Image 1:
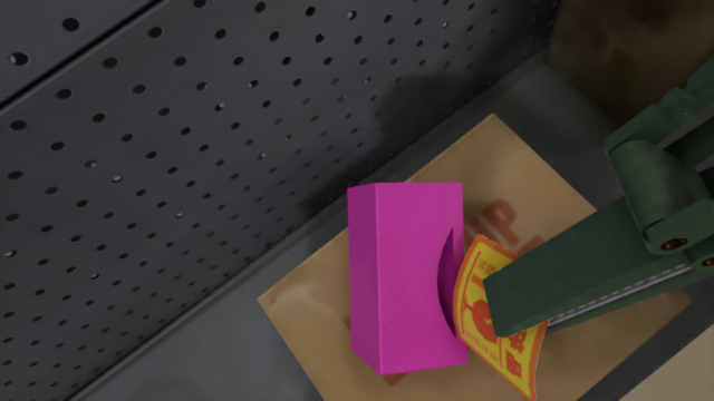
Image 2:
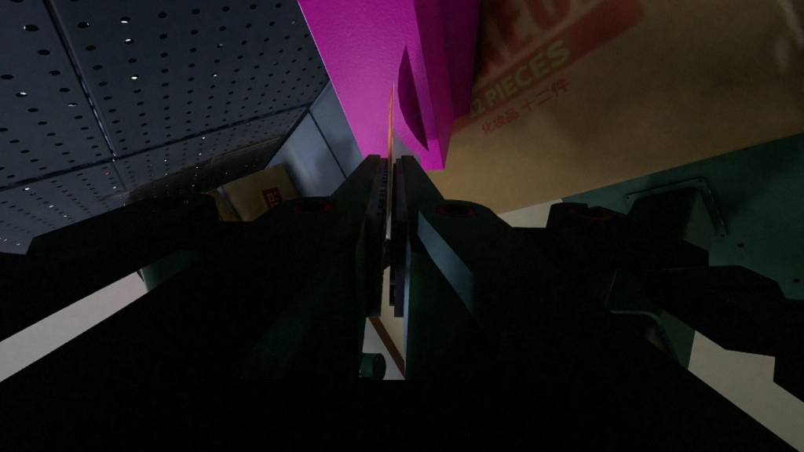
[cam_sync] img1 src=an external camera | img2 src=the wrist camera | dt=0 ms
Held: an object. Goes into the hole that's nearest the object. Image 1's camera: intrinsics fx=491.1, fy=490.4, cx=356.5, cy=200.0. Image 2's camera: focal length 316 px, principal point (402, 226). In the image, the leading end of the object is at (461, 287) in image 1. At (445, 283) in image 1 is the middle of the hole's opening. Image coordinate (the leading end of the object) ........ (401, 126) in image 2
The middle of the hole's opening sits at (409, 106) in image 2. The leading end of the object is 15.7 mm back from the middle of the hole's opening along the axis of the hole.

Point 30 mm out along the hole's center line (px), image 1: (479, 292)
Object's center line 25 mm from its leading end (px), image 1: (497, 314)
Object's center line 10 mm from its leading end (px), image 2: (401, 146)
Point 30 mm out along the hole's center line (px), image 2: (394, 148)
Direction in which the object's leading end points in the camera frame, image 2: [0.01, -0.94, 0.34]
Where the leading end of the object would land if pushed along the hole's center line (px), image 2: (408, 106)
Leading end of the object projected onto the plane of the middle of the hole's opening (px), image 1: (444, 282)
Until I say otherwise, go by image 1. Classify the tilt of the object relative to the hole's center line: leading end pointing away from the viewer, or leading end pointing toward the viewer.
Toward
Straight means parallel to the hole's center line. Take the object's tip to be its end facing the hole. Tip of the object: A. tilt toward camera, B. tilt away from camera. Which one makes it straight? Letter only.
B
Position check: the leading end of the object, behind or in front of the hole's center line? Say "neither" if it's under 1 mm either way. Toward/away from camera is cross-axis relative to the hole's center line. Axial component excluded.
neither
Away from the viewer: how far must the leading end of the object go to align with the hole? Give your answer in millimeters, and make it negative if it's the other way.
0.5
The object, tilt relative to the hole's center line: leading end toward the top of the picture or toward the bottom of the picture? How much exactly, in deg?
15.5 degrees up
